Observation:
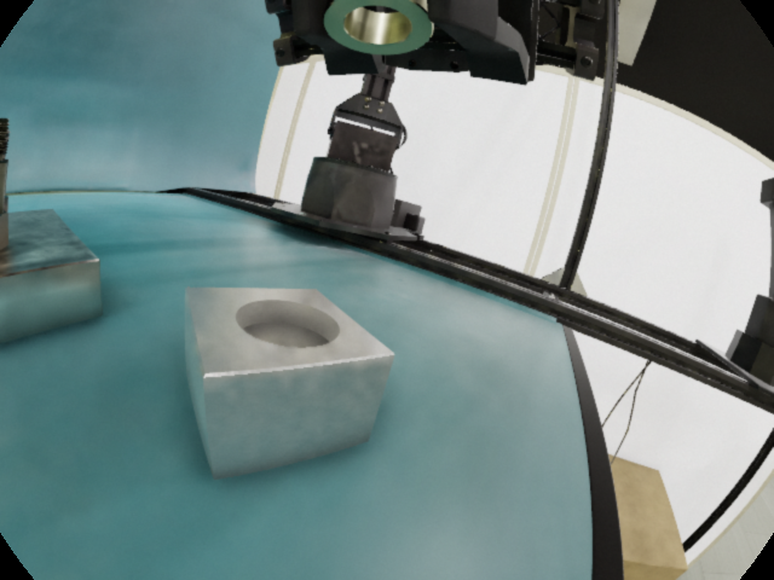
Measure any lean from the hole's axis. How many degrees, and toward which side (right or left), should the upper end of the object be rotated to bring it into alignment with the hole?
6° to the right

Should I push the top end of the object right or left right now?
Right

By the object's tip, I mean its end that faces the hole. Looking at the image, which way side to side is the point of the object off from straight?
Right

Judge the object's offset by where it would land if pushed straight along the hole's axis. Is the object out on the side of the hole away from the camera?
No

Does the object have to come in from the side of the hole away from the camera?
No

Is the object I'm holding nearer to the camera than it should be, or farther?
It's nearer than it should be.

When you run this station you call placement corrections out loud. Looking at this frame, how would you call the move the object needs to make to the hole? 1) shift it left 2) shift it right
1

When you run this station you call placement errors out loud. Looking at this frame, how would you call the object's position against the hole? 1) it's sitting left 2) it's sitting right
2

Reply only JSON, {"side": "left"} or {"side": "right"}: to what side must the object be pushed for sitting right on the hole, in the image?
{"side": "left"}

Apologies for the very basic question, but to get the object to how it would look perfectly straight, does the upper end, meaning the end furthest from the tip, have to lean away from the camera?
No

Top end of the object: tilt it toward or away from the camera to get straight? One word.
toward

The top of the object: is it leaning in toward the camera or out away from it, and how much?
Out away from the camera, 9 degrees
